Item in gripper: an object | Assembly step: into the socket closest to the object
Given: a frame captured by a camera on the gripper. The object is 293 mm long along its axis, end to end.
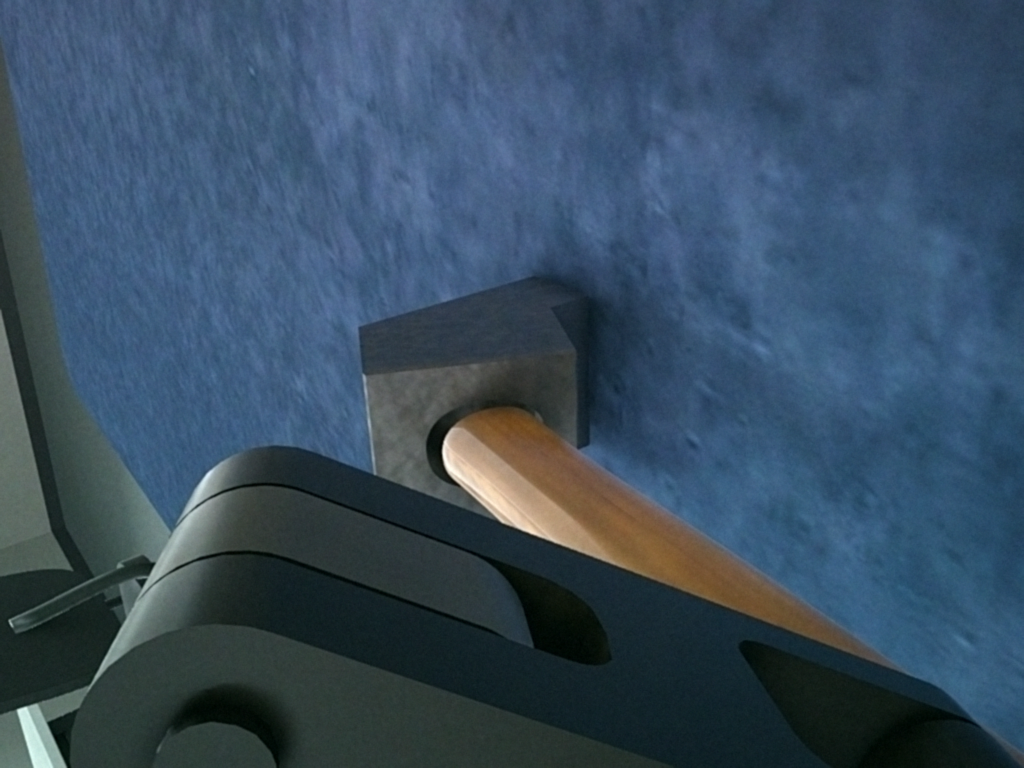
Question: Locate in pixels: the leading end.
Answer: (490, 444)
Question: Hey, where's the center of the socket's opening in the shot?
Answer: (487, 444)
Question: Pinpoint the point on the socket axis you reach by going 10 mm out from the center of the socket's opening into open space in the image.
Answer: (492, 462)
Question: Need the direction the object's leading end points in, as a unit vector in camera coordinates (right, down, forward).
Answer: [-0.34, -0.22, 0.91]
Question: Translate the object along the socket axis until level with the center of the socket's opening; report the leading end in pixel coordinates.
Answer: (487, 435)
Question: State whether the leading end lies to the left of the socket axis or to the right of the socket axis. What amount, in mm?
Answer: right, 1 mm
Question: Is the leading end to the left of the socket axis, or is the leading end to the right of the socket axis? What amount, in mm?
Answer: right, 1 mm
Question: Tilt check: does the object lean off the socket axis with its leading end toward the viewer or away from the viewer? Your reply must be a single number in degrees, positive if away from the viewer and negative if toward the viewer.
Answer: 7
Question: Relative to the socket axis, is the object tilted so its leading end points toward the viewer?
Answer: no
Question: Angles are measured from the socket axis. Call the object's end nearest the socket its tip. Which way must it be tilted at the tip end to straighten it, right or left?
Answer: right
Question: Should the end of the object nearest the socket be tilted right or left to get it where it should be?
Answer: right
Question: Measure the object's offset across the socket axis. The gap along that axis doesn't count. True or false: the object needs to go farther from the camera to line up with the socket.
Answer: True
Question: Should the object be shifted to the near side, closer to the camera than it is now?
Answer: No
